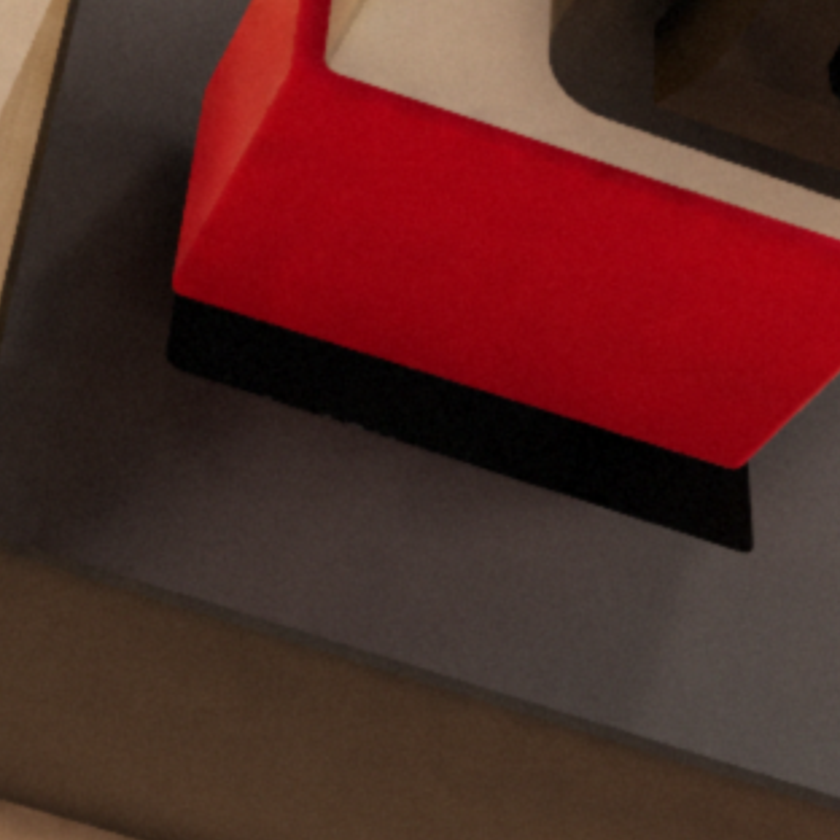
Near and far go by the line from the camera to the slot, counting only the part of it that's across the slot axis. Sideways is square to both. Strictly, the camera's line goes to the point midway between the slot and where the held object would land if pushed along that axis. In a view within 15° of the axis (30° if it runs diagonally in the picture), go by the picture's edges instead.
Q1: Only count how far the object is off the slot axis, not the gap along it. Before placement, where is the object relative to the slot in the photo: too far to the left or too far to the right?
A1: It's too far to the left.
